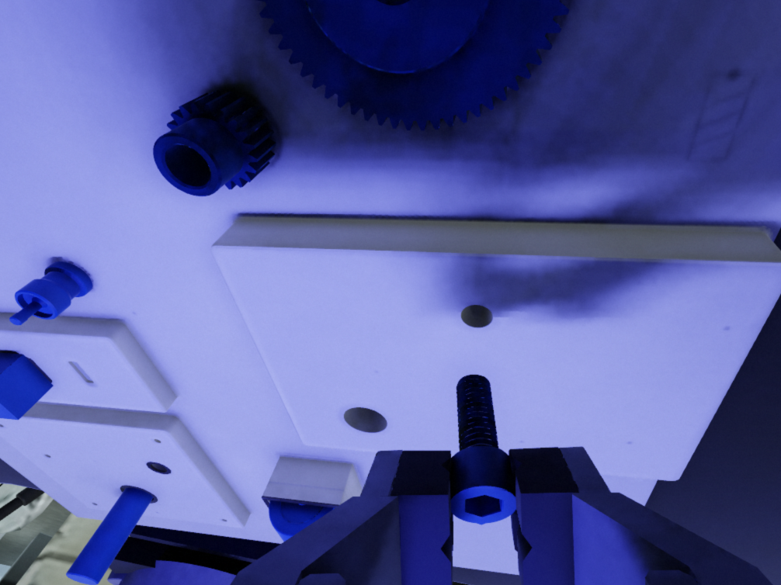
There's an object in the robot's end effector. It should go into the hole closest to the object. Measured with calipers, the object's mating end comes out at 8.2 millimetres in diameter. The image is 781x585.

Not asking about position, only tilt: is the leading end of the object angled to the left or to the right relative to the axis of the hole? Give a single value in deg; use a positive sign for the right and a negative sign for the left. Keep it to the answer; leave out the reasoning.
-7
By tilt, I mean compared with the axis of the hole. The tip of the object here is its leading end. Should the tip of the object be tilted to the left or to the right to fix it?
The tip should be tilted to the right.
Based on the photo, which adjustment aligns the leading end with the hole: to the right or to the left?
Left
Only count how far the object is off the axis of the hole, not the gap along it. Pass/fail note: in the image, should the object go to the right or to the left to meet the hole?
To the left
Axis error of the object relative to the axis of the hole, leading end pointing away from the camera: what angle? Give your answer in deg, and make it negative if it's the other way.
6
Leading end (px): (473, 384)
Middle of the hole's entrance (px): (476, 316)
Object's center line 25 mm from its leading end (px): (481, 489)
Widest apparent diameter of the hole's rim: 31 px
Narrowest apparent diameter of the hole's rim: 22 px
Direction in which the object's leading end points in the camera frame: [0.00, -0.50, 0.87]
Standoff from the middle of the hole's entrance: 2.3 cm
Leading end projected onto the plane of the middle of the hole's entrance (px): (478, 317)
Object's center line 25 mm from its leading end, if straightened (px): (464, 495)
